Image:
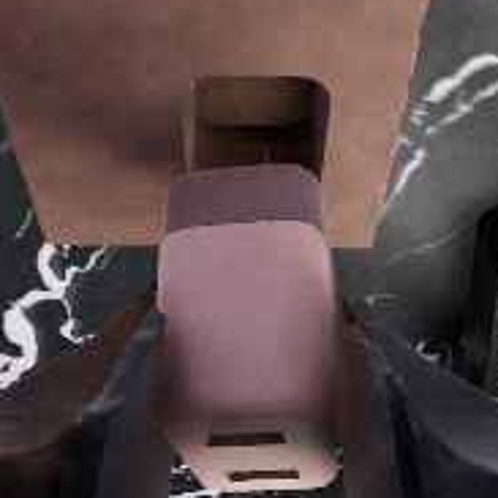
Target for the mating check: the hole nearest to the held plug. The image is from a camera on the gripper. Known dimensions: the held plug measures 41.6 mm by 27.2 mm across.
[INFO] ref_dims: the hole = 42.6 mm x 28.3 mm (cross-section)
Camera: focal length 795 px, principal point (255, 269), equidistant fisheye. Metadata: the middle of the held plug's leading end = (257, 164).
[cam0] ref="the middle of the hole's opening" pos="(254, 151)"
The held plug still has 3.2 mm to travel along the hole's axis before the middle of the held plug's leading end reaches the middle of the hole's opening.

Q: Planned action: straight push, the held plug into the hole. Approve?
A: Not yet. Turn the held plug 10° clockwise, as seen from its rear end. Then guide it straight in.
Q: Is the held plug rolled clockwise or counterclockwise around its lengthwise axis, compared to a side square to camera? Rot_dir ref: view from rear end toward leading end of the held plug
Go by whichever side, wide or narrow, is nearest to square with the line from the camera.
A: counterclockwise
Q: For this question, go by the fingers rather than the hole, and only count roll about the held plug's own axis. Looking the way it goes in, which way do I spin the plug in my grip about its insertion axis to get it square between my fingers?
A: Clockwise
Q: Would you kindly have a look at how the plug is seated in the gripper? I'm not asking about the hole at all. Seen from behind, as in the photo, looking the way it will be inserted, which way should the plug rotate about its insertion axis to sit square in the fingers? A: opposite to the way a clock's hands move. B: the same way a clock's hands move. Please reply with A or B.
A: B
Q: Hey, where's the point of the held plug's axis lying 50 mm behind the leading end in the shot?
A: (254, 396)
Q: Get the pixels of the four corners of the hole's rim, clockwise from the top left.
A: (178, 75), (334, 77), (316, 214), (190, 212)
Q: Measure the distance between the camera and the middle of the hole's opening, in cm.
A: 16.1 cm
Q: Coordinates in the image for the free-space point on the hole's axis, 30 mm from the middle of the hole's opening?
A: (254, 278)
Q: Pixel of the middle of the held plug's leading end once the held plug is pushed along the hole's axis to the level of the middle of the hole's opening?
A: (257, 152)
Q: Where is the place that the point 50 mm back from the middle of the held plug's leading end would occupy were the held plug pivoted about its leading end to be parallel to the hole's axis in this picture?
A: (256, 397)
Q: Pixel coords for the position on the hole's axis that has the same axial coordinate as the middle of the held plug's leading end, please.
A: (254, 163)
